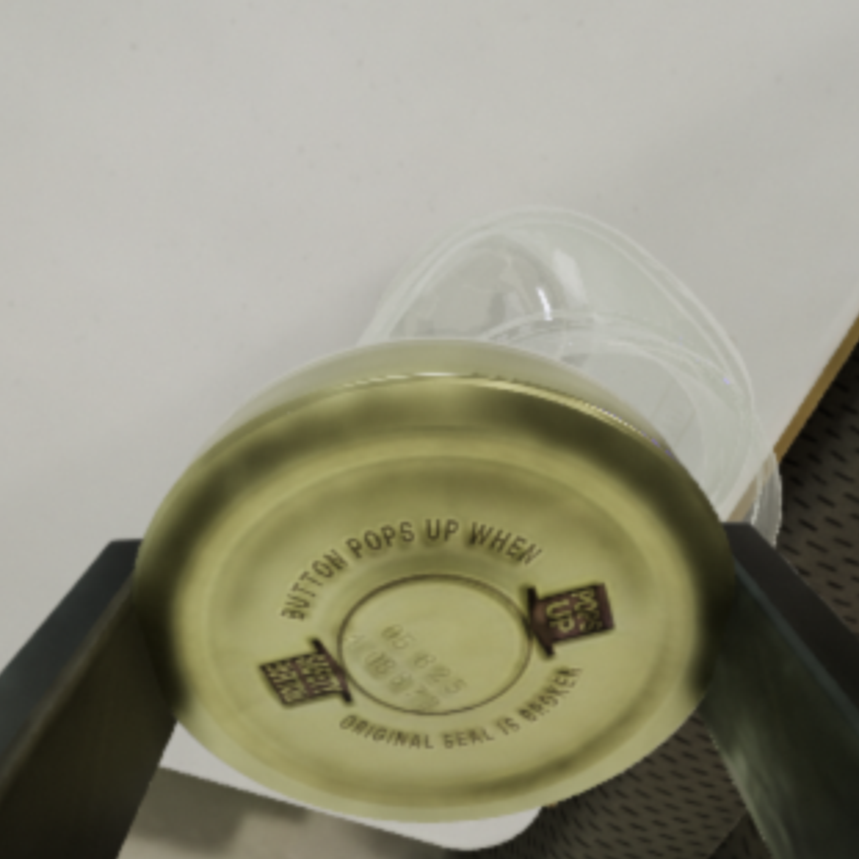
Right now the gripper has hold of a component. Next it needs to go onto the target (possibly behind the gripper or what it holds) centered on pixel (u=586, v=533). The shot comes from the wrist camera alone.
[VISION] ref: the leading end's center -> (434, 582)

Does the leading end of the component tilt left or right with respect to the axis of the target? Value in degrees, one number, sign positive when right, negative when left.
+2
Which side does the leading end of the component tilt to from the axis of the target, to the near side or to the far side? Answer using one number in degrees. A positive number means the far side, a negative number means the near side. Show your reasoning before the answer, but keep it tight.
If it were straight, the component would be seen about 35° from end-on
It's seen about 42° from end-on
Its rear end leans 42 - 35 = 7° to the far side, so its leading end points to the near side
Answer: -7
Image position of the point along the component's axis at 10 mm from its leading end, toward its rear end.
(436, 646)
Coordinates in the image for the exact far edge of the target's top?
(620, 686)
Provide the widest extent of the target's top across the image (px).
400 px
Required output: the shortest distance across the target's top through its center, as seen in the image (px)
343 px
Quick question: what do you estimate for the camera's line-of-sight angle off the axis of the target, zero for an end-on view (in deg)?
34°
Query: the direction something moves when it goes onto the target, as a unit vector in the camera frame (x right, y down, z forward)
[-0.01, -0.31, 0.95]
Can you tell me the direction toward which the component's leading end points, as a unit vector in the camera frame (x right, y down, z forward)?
[-0.02, -0.43, 0.90]
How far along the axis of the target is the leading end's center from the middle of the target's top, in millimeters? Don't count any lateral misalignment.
10.3 mm
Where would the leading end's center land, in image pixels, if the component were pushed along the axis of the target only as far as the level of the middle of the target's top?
(433, 539)
